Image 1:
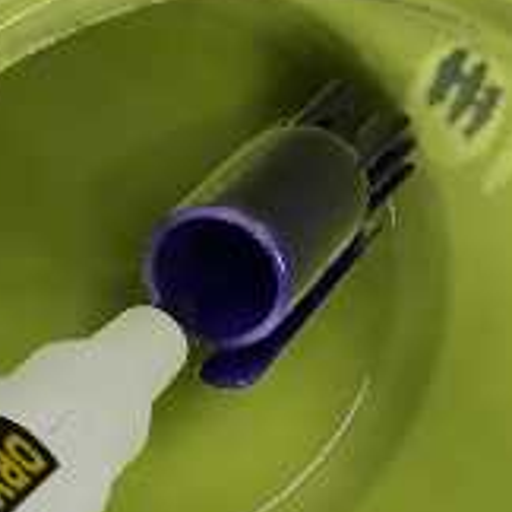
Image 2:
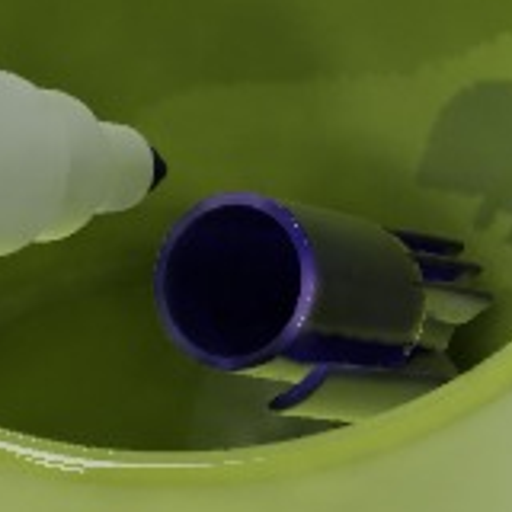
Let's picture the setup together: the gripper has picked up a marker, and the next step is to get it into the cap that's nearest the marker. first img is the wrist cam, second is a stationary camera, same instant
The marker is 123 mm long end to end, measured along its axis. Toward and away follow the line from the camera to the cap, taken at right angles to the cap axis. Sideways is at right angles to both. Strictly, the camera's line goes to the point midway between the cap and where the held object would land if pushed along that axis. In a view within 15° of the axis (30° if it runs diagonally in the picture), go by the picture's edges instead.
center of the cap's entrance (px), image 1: [213, 278]
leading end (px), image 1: [190, 304]
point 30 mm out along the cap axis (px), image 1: [83, 411]
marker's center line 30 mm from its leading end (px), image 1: [21, 464]
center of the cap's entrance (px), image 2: [232, 280]
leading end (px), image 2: [159, 169]
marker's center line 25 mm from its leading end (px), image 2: [10, 163]
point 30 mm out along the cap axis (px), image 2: [72, 249]
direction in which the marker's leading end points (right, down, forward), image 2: [0.48, 0.03, 0.88]
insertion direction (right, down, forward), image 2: [0.44, 0.11, 0.89]
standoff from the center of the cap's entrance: 18.0 mm
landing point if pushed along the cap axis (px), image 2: [254, 190]
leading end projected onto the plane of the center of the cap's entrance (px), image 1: [264, 228]
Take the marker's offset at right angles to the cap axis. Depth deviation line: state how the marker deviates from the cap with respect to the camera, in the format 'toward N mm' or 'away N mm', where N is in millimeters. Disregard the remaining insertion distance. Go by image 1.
toward 8.0 mm
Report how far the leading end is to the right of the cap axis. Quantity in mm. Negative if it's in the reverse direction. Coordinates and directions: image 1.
0.1
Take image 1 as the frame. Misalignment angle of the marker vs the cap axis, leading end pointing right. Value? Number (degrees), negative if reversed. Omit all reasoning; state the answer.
1
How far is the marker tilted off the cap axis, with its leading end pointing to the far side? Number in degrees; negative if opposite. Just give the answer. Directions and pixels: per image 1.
-5
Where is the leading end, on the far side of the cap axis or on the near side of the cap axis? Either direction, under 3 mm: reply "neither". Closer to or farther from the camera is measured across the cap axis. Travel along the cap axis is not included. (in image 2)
neither
